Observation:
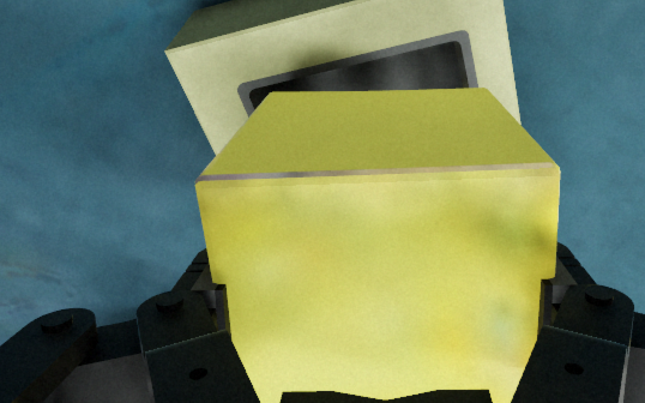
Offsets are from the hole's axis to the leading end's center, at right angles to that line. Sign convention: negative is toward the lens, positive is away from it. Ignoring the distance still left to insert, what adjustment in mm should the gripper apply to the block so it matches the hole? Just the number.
-3.1
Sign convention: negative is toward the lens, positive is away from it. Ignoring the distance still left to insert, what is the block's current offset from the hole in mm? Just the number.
3.1
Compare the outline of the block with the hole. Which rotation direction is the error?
Clockwise
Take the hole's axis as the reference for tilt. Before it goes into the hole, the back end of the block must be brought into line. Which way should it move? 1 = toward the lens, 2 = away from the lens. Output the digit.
2
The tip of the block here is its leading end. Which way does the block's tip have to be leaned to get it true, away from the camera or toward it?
Toward
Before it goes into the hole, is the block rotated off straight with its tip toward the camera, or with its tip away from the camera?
It's rotated with its tip away from the camera.
